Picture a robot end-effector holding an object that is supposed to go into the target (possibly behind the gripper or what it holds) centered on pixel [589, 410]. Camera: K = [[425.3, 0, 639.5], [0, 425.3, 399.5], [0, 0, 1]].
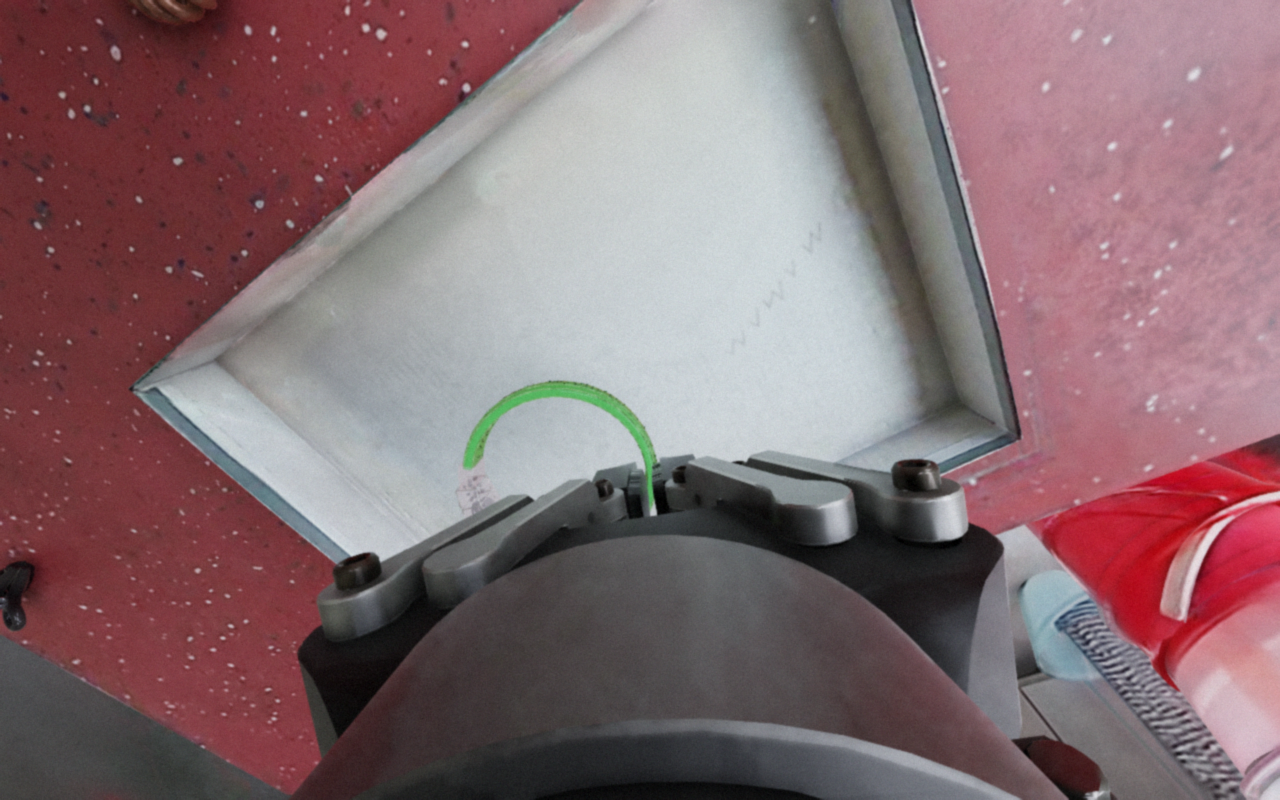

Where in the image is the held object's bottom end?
(561, 470)
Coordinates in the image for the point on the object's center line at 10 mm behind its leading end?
(557, 480)
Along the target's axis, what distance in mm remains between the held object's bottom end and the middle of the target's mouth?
8.9 mm
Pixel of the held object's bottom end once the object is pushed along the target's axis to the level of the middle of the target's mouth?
(565, 458)
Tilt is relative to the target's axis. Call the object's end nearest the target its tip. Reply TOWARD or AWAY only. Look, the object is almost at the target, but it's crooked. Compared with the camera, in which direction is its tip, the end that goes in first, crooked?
AWAY
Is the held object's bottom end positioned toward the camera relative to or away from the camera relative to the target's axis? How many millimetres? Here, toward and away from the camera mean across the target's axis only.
away, 25.2 mm
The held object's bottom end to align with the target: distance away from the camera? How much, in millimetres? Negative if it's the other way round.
-25.2
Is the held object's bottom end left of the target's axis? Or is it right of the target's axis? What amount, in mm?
left, 4.6 mm
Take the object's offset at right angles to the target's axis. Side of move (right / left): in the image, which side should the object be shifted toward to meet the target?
Right
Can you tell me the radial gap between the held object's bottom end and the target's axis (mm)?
25.6 mm
